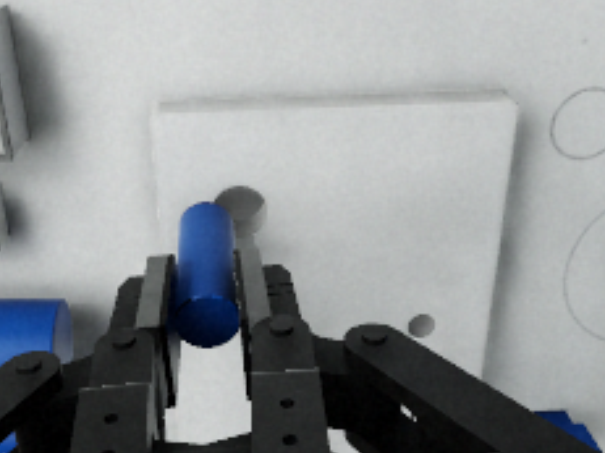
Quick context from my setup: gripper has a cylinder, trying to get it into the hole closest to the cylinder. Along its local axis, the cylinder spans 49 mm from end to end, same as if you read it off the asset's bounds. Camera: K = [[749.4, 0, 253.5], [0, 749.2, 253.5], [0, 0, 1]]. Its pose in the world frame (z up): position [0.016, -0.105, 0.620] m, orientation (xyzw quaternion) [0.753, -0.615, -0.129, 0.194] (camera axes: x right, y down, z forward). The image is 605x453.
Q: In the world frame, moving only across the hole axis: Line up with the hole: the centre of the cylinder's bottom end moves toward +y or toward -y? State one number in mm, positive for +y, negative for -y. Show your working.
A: Move to the right ≈ 10.1 mm, along [0.21, -0.98, 0.00]
Move away from the viewer ≈ -2.7 mm, along [-0.98, -0.21, 0.00]
y: 10.1 × -0.98 + -2.7 × -0.21 = -9.3 mm
So: -9.3

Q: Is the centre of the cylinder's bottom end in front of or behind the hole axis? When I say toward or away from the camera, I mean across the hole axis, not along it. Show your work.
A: Leading end at [206, 225], hole at [239, 212]
Gap along the axis ≈ 2.9 mm
Pushed straight in, it lands at [206, 221]
Its miss has a component of 8.2 px away from the viewer
Scale that way ≈ 3.04 px/mm
Offset = 8.2 / 3.04 = 2.7 mm
So: behind

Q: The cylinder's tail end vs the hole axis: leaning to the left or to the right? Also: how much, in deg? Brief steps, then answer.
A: Leading end at [206, 225]
30 mm back along its center line: [206, 280]
If it were straight, that would be at [204, 272]
The difference has a component of 1.8 px to the right
At about 3.8 px/mm, that's 1.8 / 3.8 = 0.5 mm
Its tail end leans asin(0.5 / 30) = 1° that way, so its leading end points to the left
So: right, 1°

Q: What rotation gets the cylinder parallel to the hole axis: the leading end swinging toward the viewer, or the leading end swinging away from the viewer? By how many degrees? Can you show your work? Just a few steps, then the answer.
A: If it were straight, the cylinder would be seen about 25° from end-on
It's seen about 29° from end-on
Its tail end leans 29 - 25 = 4° away from the viewer, so its leading end points toward the viewer
So: away, 4°

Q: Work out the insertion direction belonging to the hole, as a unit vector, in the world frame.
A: [0.00, 0.00, -1.00]

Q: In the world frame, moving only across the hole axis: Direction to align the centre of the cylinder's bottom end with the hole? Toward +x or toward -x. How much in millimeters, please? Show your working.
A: Move to the right ≈ 10.1 mm, along [0.21, -0.98, 0.00]
Move away from the viewer ≈ -2.7 mm, along [-0.98, -0.21, 0.00]
x: 10.1 × 0.21 + -2.7 × -0.98 = 4.8 mm
So: +x, 4.8 mm

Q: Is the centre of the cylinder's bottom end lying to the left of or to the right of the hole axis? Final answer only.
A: left

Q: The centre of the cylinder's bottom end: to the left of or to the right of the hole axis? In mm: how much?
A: left, 10.1 mm

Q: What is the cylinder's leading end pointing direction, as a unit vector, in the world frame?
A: [0.07, 0.03, -1.00]

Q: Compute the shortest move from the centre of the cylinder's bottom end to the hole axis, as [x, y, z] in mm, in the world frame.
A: [4.8, -9.3, 0.0]
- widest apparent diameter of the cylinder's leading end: 55 px
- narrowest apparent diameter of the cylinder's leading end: 47 px
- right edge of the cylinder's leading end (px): [233, 224]
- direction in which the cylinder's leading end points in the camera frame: [-0.06, -0.52, 0.85]
